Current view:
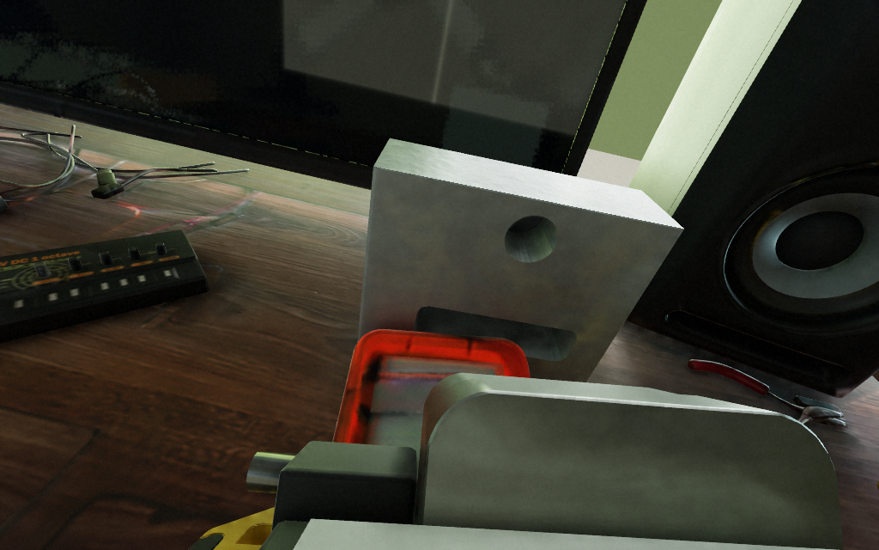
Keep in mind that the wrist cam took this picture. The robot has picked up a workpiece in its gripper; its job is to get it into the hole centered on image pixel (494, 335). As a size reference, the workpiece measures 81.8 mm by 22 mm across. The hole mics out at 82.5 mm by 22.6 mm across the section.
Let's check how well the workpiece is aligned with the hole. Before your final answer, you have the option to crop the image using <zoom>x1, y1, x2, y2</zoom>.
<zoom>130, 40, 640, 550</zoom>
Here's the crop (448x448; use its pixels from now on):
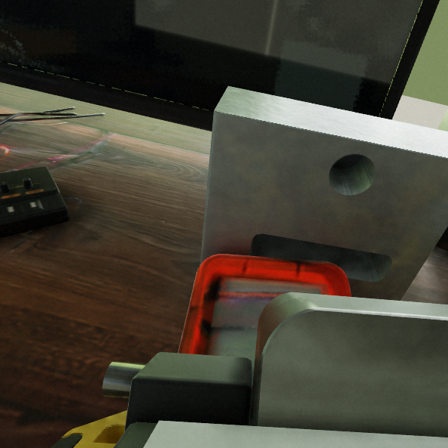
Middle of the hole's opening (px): (320, 259)
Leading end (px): (273, 265)
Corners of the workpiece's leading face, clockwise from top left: (213, 250), (334, 259), (327, 279), (214, 271)
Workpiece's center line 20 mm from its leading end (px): (272, 296)
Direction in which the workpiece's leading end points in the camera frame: [0.02, -0.68, 0.73]
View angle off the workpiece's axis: 53°
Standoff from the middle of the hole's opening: 5.0 mm
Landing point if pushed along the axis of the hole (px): (273, 259)
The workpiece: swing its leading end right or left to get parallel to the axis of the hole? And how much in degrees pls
0°
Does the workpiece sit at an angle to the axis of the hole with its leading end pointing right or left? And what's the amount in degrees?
0°
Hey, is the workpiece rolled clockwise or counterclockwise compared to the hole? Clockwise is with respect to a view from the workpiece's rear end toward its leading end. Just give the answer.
Counterclockwise
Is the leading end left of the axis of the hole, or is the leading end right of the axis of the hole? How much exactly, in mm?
Left, 27.4 mm
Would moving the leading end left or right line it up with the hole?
Right
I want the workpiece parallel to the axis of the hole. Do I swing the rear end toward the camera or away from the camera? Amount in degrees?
Toward, 9°
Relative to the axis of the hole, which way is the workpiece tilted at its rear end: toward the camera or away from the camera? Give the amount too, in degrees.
Away, 9°
